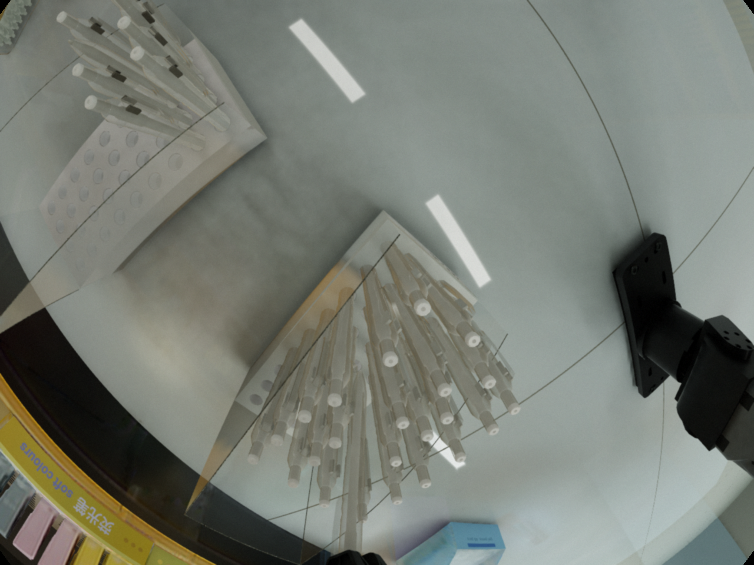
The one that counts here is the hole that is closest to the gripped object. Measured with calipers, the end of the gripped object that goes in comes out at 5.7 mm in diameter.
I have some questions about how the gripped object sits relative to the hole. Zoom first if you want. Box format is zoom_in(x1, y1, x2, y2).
zoom_in(310, 320, 410, 420)
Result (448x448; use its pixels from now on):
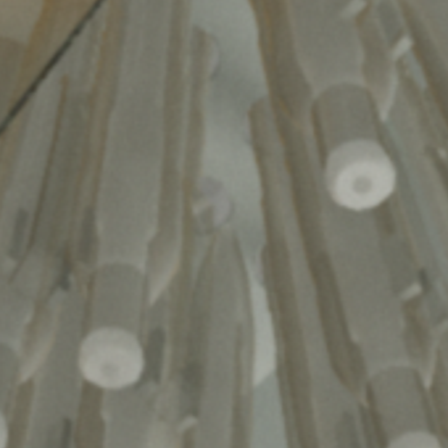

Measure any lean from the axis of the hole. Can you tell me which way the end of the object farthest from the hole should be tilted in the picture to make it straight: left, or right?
Right

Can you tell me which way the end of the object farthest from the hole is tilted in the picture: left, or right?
Left

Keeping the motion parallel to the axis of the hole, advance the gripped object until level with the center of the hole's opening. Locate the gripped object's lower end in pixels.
(226, 181)

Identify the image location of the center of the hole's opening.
(197, 206)

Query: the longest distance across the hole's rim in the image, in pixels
66 px

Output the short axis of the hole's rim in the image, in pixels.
54 px

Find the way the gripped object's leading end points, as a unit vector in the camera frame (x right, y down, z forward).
[0.01, -0.47, 0.88]

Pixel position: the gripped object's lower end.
(226, 224)

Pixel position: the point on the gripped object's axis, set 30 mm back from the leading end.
(215, 393)

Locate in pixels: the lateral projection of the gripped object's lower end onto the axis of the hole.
(196, 250)

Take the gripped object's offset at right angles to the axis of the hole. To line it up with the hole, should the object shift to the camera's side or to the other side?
the other side

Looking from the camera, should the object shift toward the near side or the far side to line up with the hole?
Far side

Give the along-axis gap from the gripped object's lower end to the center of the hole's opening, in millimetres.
11.0 mm

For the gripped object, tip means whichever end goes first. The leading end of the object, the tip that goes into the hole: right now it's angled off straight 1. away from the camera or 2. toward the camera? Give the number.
2

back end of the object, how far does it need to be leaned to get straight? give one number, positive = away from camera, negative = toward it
-9°

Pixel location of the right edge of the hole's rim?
(231, 206)
